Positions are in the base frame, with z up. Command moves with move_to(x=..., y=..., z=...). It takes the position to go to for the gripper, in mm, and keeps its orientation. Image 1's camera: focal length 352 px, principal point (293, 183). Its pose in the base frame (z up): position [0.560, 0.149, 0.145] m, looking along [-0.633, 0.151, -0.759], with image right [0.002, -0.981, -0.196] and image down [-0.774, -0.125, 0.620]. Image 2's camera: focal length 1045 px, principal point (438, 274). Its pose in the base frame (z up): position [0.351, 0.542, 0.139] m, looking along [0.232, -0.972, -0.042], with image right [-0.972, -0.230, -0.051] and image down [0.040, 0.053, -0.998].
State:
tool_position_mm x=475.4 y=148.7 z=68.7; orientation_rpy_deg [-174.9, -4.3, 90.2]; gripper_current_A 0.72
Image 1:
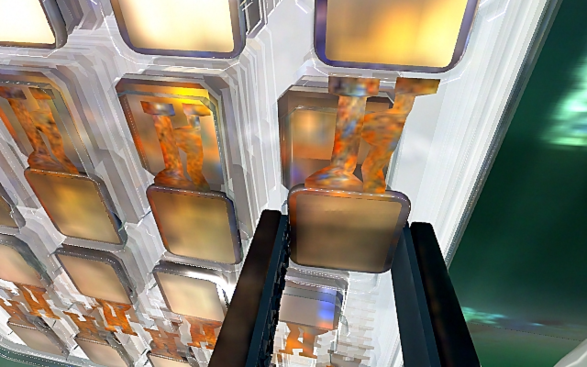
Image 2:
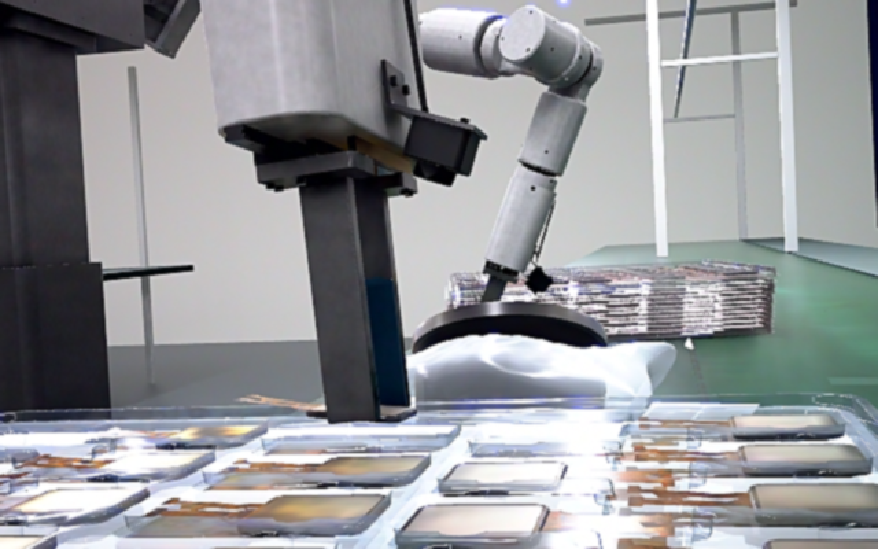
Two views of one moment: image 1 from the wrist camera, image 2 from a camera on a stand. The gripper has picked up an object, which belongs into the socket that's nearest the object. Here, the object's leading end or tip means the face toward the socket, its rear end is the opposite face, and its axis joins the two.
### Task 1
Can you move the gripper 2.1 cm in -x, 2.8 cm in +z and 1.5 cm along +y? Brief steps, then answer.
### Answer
Now at x=475.4 y=148.7 z=68.7
Move by x=-21.0 y=15.0 z=28.0
x: 475.4 - 21.0 = 454.4
y: 148.7 + 15.0 = 163.7
z: 68.7 + 28.0 = 96.7
So: move_to(x=454.4, y=163.7, z=96.7)
